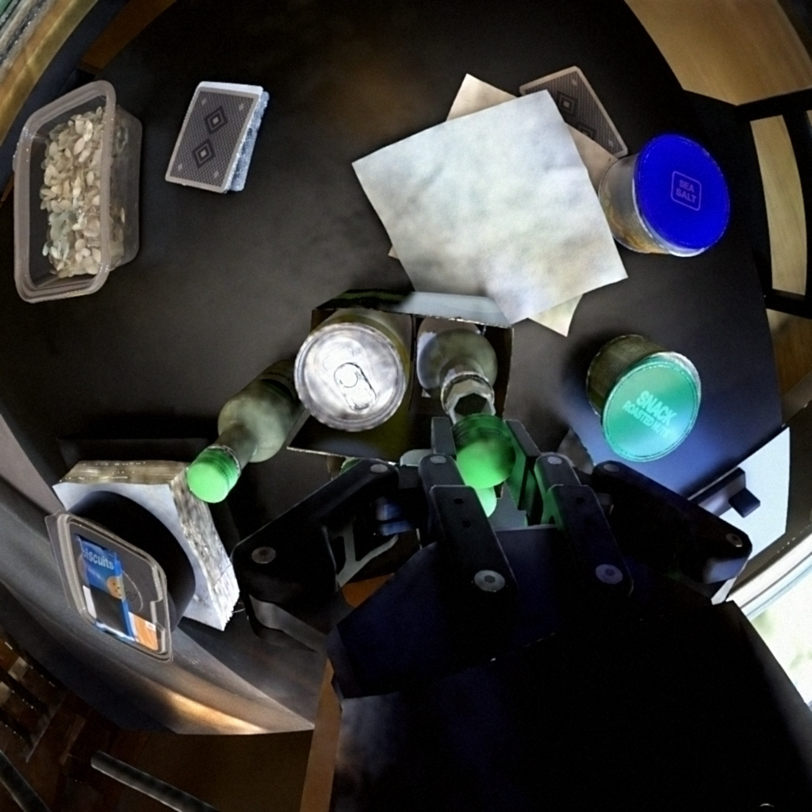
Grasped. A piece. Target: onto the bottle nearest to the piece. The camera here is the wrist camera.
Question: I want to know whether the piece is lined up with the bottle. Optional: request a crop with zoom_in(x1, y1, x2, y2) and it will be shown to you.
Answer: zoom_in(410, 350, 550, 490)
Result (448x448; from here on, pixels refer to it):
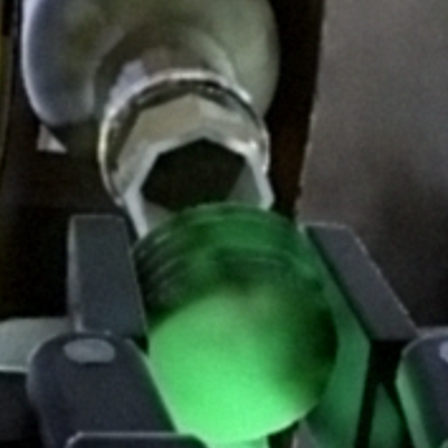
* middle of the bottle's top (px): (199, 198)
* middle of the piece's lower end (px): (217, 280)
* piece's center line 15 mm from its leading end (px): (232, 358)
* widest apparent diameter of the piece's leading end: 201 px
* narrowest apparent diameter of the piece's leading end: 157 px
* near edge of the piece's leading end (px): (190, 201)
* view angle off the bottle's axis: 23.8°
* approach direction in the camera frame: [0.02, -0.37, 0.93]
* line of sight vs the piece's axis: 38.7°
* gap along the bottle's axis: 17.9 mm
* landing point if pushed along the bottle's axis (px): (199, 223)

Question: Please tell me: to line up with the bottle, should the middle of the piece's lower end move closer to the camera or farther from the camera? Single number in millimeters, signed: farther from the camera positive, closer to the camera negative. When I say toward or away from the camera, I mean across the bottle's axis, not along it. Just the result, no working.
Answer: -3.5

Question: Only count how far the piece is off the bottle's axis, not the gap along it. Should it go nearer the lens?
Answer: Yes

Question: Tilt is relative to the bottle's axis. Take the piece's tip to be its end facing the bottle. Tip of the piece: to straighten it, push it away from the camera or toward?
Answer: Away

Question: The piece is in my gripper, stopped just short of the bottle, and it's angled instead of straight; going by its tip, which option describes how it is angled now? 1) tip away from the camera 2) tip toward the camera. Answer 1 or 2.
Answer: 2

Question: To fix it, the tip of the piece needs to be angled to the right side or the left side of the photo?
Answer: It needs to be angled to the left side.

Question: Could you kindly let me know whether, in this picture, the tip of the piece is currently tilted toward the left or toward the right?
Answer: The tip is tilted toward the right.

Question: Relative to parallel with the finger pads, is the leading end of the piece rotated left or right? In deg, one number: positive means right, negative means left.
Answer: 0.1
